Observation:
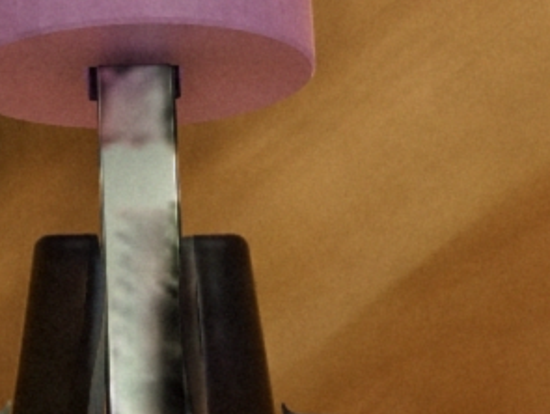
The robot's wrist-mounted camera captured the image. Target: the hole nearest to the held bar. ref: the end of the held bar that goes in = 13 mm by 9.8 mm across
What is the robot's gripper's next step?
Swing the held bar's rear end 2° further from the camera, pivoting on its leading end. Shift the held bar 5.9 mm further from the camera. Then guide it straight in.

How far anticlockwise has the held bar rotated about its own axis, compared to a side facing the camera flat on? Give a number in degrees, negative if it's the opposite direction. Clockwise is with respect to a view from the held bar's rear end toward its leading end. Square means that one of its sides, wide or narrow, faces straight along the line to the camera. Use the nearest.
1

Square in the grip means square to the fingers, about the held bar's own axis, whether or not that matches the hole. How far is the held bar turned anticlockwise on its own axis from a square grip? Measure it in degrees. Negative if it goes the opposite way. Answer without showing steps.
1

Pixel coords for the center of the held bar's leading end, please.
(136, 80)

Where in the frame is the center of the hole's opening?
(133, 83)

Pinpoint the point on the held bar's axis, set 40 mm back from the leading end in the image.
(142, 407)

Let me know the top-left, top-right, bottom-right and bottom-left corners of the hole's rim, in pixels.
(82, 67), (183, 63), (180, 98), (89, 101)

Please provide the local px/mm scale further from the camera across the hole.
2.2

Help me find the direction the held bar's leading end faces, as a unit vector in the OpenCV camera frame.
[0.00, -0.97, 0.26]

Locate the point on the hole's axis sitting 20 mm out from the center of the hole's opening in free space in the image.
(138, 235)

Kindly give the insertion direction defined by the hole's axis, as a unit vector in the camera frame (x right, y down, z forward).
[-0.02, -0.97, 0.22]

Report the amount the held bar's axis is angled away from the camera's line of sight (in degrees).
71°

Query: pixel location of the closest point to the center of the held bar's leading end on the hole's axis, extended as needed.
(134, 93)

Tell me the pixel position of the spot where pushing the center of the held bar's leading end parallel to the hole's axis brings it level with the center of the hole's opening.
(136, 69)
